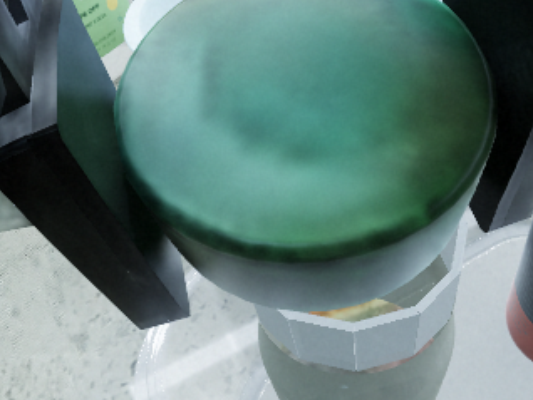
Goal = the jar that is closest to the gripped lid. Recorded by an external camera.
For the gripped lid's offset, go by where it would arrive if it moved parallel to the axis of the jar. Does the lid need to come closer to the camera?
No.

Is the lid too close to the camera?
Yes.

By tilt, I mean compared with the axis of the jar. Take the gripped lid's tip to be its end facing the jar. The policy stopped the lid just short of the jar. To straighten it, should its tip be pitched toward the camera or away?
Its tip should be pitched toward the camera.

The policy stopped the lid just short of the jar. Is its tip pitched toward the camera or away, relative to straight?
Its tip is pitched away from the camera.

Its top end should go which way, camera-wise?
Away from the camera.

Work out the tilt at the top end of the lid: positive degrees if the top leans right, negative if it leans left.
+2°

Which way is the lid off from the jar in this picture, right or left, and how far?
Left, 4 mm

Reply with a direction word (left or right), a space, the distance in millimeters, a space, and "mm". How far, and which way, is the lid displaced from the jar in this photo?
left 4 mm

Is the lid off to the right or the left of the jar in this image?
The left
